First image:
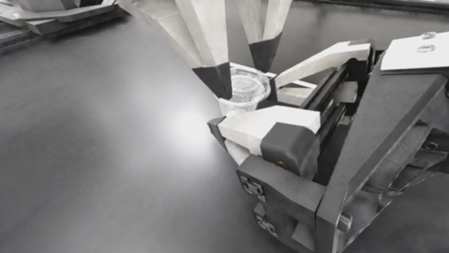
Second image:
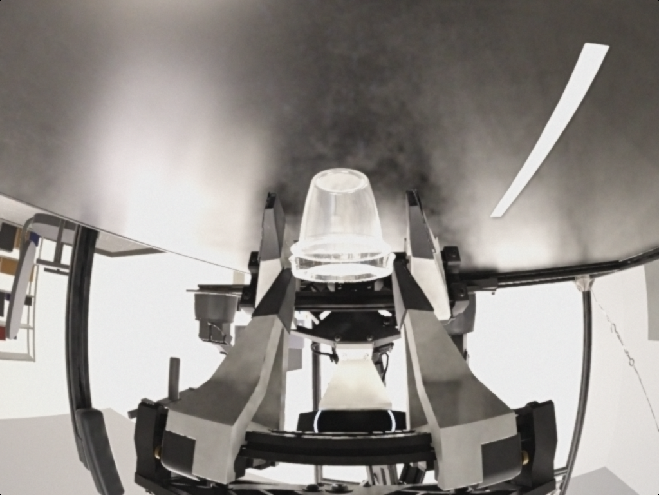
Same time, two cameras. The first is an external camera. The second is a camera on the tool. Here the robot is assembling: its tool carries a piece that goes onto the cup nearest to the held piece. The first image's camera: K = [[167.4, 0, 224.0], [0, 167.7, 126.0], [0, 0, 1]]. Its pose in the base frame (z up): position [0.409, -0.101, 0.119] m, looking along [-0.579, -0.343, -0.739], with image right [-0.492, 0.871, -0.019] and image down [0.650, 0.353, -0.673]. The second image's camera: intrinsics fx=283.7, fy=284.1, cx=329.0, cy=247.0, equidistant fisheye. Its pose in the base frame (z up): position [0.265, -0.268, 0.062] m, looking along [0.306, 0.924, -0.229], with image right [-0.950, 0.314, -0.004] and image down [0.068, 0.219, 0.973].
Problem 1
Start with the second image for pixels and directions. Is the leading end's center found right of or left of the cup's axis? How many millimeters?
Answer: right, 0.6 mm
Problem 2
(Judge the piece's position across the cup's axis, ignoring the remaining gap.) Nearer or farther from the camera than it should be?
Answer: farther
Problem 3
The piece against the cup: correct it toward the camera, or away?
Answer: toward the camera
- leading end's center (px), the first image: (241, 86)
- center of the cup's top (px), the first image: (238, 88)
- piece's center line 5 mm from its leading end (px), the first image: (241, 81)
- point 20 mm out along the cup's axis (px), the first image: (240, 66)
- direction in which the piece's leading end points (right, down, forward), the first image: [0.01, 0.69, 0.72]
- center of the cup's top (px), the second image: (340, 253)
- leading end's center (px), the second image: (342, 259)
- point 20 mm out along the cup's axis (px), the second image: (340, 298)
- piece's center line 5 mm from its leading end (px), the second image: (342, 270)
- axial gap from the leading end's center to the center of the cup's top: 2.4 mm
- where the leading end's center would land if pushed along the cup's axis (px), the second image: (342, 254)
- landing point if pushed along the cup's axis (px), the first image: (241, 89)
